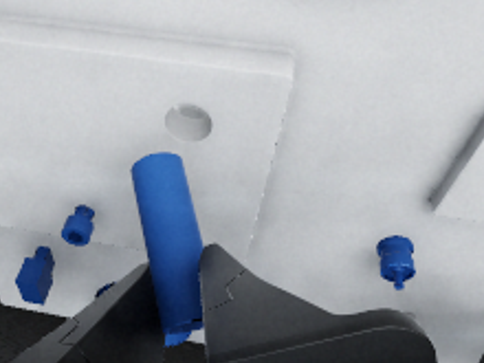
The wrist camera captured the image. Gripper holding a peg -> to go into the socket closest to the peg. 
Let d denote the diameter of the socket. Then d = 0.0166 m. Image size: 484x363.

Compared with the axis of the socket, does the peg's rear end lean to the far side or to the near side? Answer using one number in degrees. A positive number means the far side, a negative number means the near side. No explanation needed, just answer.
+14
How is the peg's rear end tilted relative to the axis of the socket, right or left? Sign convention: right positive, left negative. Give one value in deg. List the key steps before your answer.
Leading end at [156, 165]
30 mm back along its center line: [177, 258]
If it were straight, that would be at [133, 243]
The difference has a component of 46.8 px right
At about 3.69 px/mm, that's 46.8 / 3.69 = 12.7 mm
Its rear end leans asin(12.7 / 30) = 25° that way, so its leading end points left
=> +25
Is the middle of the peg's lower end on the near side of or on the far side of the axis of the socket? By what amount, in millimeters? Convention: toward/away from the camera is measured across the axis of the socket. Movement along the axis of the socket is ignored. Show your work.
Leading end at [156, 165], socket at [188, 124]
Gap along the axis ≈ 31.2 mm
Pushed straight in, it lands at [174, 101]
Its miss has a component of 18.5 px to the near side
Scale that way ≈ 2.31 px/mm
Offset = 18.5 / 2.31 = 8.0 mm
=> near side, 8.0 mm
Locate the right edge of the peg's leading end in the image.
[182, 162]
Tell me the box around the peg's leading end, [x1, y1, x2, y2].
[130, 151, 182, 178]
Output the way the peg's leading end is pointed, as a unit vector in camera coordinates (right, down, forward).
[-0.19, -0.91, 0.36]
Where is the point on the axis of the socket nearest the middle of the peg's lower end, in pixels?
[171, 188]
